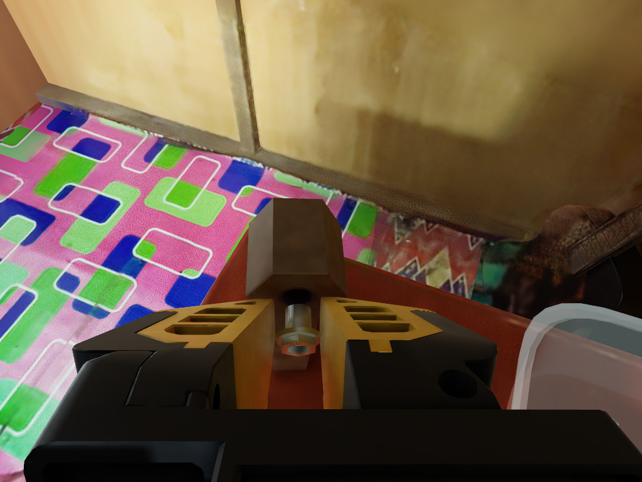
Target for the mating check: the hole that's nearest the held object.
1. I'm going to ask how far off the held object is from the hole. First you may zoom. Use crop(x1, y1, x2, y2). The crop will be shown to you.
crop(240, 280, 340, 380)
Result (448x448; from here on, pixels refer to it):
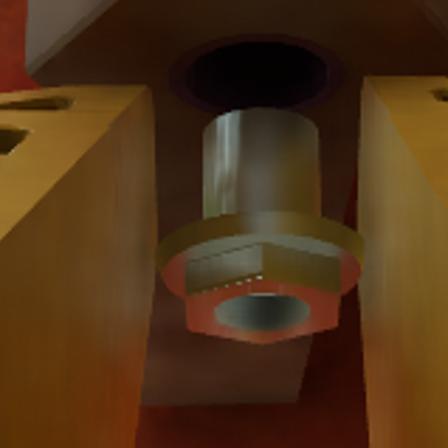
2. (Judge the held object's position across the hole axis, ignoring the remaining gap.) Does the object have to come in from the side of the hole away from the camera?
Yes
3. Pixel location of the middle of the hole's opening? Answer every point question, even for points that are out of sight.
(257, 77)
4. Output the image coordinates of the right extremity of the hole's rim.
(330, 74)
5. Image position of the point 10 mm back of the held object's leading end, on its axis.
(262, 270)
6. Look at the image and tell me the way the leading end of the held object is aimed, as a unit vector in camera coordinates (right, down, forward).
[-0.04, -0.82, 0.57]
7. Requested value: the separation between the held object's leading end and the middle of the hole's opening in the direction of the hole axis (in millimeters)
3.0
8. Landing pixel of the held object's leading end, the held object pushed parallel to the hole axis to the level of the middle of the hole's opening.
(259, 95)
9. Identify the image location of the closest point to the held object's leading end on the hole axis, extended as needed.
(258, 116)
